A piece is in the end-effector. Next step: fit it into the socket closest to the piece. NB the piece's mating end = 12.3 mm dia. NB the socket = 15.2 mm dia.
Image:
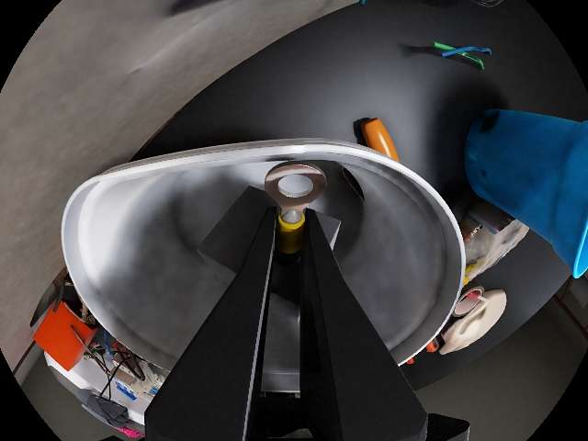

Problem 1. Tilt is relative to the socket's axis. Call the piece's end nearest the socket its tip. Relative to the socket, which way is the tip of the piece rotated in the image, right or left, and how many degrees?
Left, 4.1 degrees
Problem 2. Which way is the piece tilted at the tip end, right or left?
Left
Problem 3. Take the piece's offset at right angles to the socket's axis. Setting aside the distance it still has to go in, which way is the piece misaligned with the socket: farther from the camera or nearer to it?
Nearer
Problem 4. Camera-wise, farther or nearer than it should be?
Nearer
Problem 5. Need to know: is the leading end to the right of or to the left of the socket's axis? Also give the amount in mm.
2 mm right
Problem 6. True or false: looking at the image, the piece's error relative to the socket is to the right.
True
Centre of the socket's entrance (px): (284, 250)
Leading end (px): (288, 240)
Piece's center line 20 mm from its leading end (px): (291, 215)
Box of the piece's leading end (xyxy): [273, 227, 303, 254]
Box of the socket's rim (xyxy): [268, 236, 301, 265]
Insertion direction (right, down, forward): [0.00, 0.59, 0.81]
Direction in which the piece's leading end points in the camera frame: [-0.08, 0.50, 0.86]
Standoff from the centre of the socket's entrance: 12 mm
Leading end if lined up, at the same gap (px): (283, 236)
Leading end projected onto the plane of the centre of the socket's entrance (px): (289, 253)
